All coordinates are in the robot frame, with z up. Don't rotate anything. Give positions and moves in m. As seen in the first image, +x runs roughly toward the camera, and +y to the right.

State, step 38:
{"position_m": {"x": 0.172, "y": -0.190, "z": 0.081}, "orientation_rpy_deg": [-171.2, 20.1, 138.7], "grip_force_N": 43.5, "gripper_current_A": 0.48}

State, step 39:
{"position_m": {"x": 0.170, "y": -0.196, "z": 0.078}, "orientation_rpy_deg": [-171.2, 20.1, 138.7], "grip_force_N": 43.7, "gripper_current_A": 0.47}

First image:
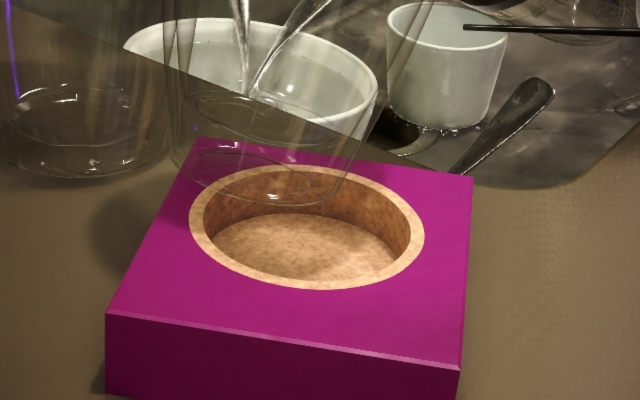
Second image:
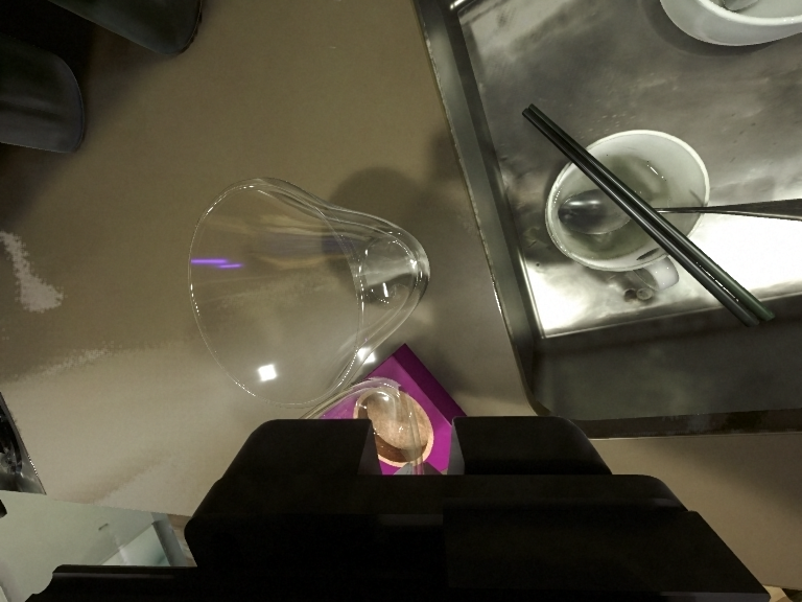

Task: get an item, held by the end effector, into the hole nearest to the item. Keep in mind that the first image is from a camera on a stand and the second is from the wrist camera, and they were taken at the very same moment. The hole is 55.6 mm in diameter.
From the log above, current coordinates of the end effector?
{"x": 0.170, "y": -0.196, "z": 0.078}
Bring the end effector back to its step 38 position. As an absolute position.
{"x": 0.172, "y": -0.190, "z": 0.081}
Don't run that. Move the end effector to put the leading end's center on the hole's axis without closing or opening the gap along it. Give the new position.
{"x": 0.179, "y": -0.179, "z": 0.078}
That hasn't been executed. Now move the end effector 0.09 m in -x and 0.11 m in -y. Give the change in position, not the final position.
{"x": -0.090, "y": -0.110, "z": 0.000}
